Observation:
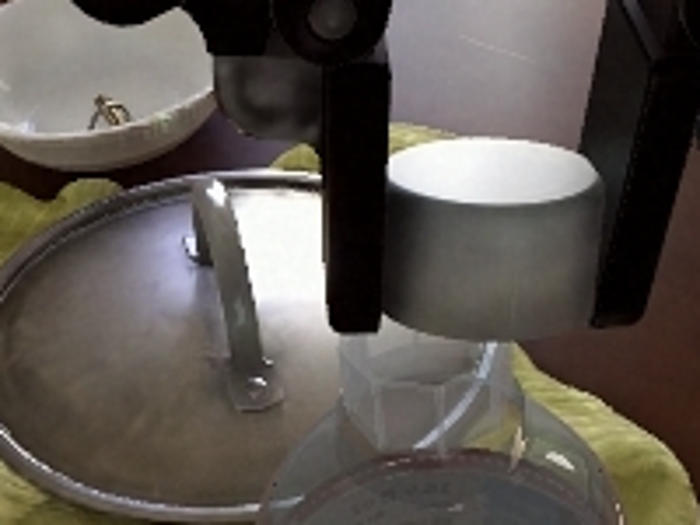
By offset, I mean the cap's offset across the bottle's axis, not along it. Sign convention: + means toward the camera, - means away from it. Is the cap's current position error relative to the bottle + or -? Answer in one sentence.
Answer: The error is +.
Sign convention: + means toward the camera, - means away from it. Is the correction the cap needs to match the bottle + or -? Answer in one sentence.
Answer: The correction is -.
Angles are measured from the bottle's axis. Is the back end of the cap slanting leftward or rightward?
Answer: It slants rightward.
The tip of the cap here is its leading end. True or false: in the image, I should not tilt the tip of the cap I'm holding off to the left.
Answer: True
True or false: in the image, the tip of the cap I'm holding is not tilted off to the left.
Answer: False
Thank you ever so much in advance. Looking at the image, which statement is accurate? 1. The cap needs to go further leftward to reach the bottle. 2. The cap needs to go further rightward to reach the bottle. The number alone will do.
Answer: 1
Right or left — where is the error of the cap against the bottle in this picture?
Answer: Right
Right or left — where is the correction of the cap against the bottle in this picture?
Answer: Left
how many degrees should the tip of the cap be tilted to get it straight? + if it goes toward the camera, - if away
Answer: -16°
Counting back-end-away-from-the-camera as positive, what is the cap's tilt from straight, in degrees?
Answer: 16 degrees
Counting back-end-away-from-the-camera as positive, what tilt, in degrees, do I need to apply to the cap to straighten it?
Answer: -16 degrees
